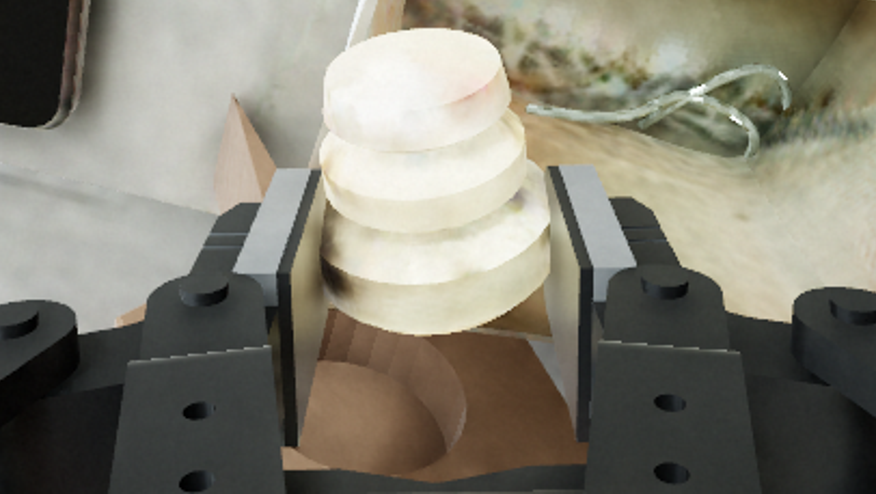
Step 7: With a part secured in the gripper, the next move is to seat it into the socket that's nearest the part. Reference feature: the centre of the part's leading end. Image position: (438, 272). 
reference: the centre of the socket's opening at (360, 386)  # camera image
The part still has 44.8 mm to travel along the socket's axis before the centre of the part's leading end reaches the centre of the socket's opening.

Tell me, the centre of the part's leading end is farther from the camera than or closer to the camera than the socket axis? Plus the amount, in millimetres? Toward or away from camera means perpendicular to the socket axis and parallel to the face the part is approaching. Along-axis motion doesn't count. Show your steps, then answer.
Leading end at (438, 272), socket at (360, 386)
Gap along the axis ≈ 44.8 mm
Pushed straight in, it lands at (368, 483)
Its miss has a component of 89.1 px closer to the camera
Scale that way ≈ 4.29 px/mm
Offset = 89.1 / 4.29 = 20.8 mm
Answer: 20.8 mm closer
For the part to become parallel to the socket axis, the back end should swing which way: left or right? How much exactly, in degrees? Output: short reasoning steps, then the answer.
Leading end at (438, 272)
30 mm back along its center line: (416, 96)
If it were straight, that would be at (494, 102)
The difference has a component of 76.1 px left
At about 7.25 px/mm, that's 76.1 / 7.25 = 10.5 mm
Its back end leans asin(10.5 / 30) = 20° that way, so its leading end points right
Answer: 20° right
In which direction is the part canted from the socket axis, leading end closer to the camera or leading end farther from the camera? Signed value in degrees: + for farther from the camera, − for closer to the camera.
4
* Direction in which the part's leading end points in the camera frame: [0.10, 0.90, 0.42]
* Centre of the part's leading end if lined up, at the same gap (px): (421, 187)
